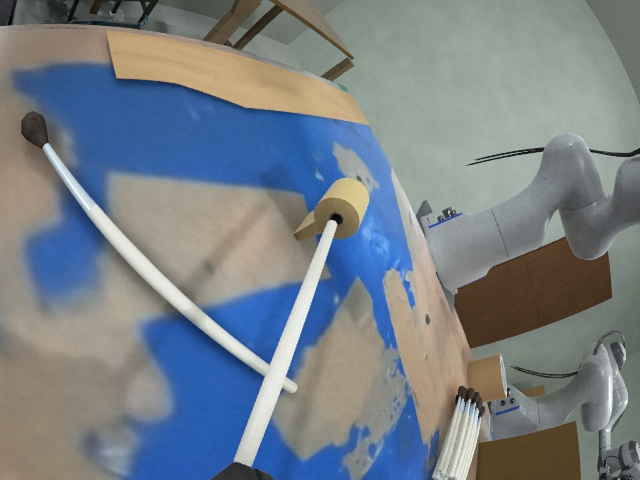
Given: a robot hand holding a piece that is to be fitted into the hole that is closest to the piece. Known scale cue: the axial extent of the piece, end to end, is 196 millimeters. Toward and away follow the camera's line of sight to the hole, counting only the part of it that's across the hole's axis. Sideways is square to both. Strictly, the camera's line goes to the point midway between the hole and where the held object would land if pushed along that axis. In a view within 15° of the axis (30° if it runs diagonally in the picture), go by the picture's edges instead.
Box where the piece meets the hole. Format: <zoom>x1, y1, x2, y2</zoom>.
<zoom>270, 170, 370, 270</zoom>
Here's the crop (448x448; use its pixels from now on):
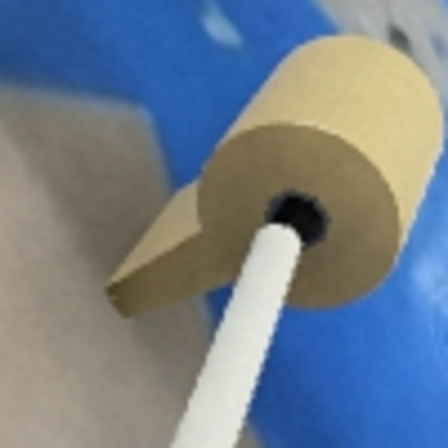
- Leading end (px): (279, 239)
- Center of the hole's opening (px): (297, 219)
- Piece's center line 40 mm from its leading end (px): (209, 429)
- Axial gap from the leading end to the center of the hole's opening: 9.6 mm
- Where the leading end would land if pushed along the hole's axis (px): (298, 207)

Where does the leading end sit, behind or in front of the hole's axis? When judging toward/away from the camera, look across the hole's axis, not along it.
In front

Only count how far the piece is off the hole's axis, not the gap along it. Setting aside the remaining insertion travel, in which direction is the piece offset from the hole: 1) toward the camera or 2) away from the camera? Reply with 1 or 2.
1

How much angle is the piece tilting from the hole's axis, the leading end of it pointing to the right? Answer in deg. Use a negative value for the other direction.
-6

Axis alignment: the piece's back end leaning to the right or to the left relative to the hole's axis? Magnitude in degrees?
Right, 6 deg
